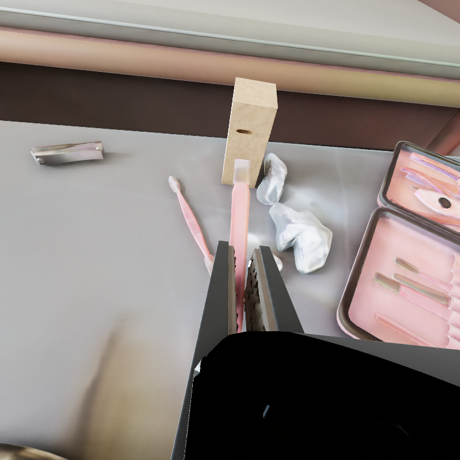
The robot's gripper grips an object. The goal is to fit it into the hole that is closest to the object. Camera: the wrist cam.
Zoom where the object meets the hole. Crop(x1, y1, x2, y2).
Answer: crop(190, 80, 330, 220)
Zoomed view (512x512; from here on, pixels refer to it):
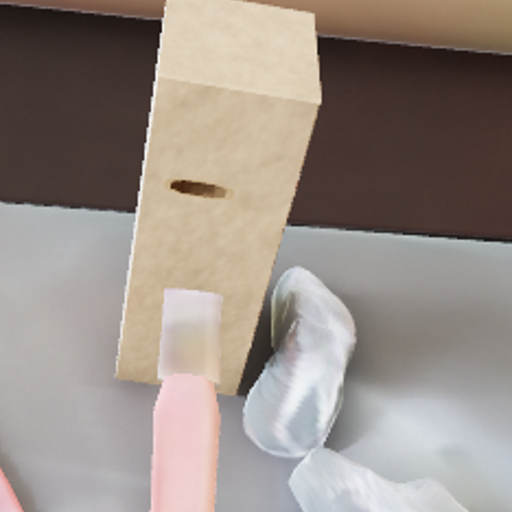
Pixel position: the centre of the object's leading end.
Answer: (193, 293)
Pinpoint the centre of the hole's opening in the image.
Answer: (199, 189)
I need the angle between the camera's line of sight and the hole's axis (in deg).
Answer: 32
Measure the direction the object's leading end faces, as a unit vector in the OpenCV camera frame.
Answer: [0.06, -0.93, 0.37]
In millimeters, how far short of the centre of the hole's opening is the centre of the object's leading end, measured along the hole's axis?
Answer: 31 mm
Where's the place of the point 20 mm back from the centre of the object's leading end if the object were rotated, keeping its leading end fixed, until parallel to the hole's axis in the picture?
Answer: (187, 390)
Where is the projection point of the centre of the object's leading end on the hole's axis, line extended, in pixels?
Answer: (192, 310)
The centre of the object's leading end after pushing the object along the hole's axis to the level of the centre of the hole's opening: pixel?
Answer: (200, 172)
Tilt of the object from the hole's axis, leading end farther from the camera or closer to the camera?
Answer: closer
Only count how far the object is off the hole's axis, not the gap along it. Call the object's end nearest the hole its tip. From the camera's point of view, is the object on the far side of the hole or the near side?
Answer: The near side
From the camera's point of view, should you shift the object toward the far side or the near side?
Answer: The far side
